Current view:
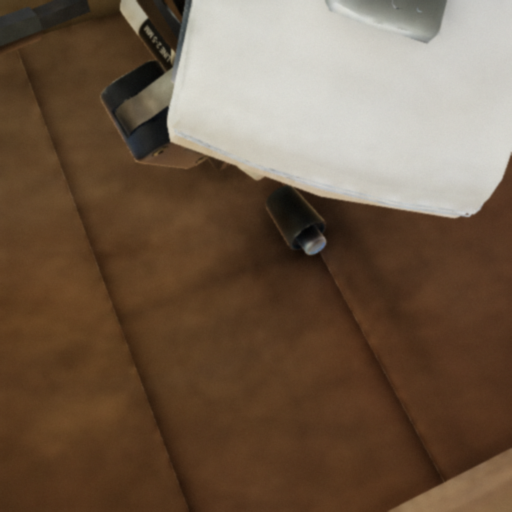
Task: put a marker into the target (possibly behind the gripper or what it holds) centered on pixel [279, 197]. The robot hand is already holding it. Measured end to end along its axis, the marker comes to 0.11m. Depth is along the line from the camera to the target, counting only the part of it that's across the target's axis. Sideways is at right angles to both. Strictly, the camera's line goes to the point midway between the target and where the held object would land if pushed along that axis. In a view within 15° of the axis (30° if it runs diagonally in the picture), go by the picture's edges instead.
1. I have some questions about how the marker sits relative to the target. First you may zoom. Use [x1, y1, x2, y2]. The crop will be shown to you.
[240, 150, 340, 250]
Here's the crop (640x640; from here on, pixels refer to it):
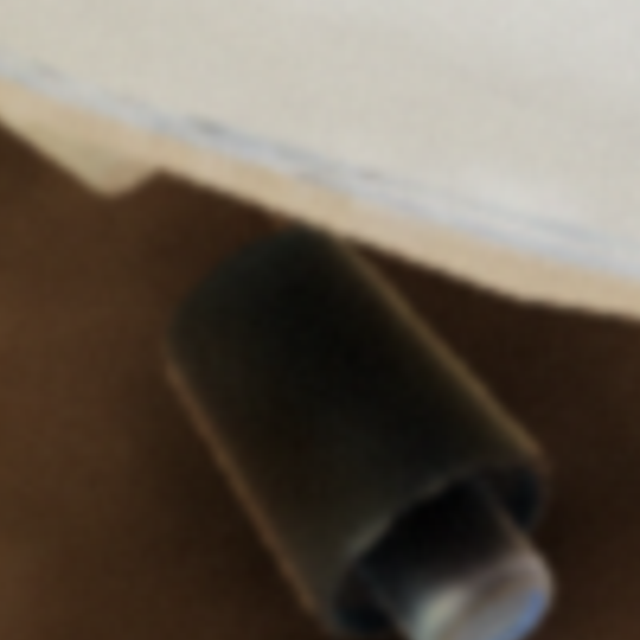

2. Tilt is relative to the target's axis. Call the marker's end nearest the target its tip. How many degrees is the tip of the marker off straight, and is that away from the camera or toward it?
13°, away from the camera

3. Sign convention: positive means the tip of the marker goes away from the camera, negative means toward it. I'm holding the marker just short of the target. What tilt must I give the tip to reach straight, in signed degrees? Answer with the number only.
-13
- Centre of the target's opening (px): (254, 304)
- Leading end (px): (146, 158)
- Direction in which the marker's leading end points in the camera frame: [0.56, 0.80, -0.21]
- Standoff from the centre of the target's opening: 14.4 mm
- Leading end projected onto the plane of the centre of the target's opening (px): (253, 303)
